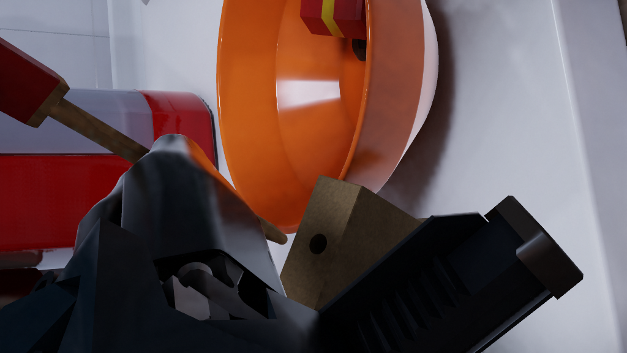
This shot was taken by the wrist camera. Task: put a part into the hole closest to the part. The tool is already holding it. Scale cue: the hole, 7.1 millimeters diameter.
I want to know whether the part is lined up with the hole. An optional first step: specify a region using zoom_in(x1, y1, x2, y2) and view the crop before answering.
zoom_in(250, 190, 360, 300)
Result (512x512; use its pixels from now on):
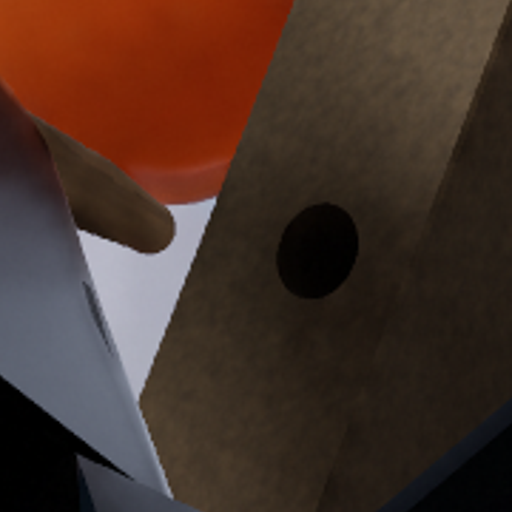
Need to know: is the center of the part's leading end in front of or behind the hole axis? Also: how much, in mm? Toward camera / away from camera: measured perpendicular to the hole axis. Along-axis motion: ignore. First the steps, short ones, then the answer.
Leading end at (164, 236), hole at (317, 250)
Gap along the axis ≈ 17.1 mm
Pushed straight in, it lands at (308, 298)
Its miss has a component of 11.3 px toward the viewer
Scale that way ≈ 10.96 px/mm
Offset = 11.3 / 10.96 = 1.0 mm
Answer: 1.0 mm in front
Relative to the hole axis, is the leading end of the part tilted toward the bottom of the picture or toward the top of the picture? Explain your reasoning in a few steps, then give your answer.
Leading end at (164, 236)
10 mm back along its center line: (76, 185)
If it were straight, that would be at (71, 197)
The difference has a component of 12.7 px toward the top of the picture
At about 15.46 px/mm, that's 12.7 / 15.46 = 0.8 mm
Its back end leans asin(0.8 / 10) = 5° that way, so its leading end points toward the bottom of the picture
Answer: Down
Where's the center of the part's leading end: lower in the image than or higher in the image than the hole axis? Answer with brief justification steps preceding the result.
Leading end at (164, 236), hole at (317, 250)
Gap along the axis ≈ 17.1 mm
Pushed straight in, it lands at (308, 298)
Its miss has a component of 47.1 px toward the bottom of the picture
Scale that way ≈ 14.01 px/mm
Offset = 47.1 / 14.01 = 3.4 mm
Answer: Lower
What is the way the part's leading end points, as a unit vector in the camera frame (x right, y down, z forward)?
[0.54, 0.41, 0.73]
